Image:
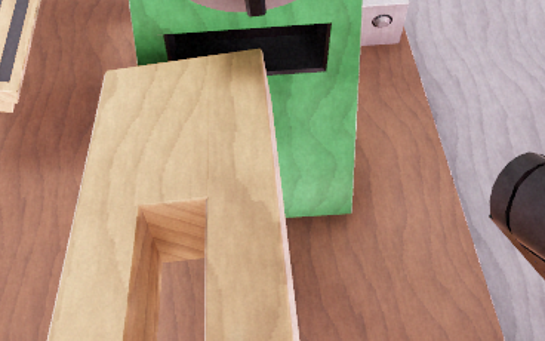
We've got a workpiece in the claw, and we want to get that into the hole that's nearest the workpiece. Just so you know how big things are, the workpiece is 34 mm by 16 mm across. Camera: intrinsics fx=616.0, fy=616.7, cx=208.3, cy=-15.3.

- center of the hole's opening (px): (249, 54)
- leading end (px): (189, 85)
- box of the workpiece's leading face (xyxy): [104, 45, 271, 121]
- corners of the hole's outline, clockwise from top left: (167, 35), (329, 24), (324, 70), (175, 80)
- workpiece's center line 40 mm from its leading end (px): (182, 250)
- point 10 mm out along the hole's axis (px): (252, 91)
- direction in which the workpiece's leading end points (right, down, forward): [0.00, -0.54, 0.84]
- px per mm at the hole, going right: 4.5
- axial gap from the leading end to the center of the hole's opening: 6.3 mm
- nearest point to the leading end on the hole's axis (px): (251, 77)
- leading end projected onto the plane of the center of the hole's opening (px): (189, 61)
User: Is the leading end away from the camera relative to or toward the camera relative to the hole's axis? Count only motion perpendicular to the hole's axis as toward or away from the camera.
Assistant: away
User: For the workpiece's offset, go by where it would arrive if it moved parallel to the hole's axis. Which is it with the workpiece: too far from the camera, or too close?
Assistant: Too far from the camera, 1.8 mm.
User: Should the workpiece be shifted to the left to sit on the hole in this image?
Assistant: No
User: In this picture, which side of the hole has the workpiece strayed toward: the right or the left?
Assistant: It has strayed toward the left.
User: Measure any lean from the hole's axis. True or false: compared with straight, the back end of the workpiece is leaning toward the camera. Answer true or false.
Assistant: true
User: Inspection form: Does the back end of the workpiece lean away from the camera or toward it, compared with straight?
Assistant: The back end leans 14° toward the camera.
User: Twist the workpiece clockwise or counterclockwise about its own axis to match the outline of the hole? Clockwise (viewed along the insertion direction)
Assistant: clockwise
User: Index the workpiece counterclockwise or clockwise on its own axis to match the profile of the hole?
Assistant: clockwise
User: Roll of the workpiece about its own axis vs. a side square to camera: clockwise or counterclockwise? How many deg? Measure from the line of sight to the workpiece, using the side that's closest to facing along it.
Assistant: counterclockwise, 14°
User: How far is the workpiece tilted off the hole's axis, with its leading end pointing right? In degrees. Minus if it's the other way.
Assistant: 1
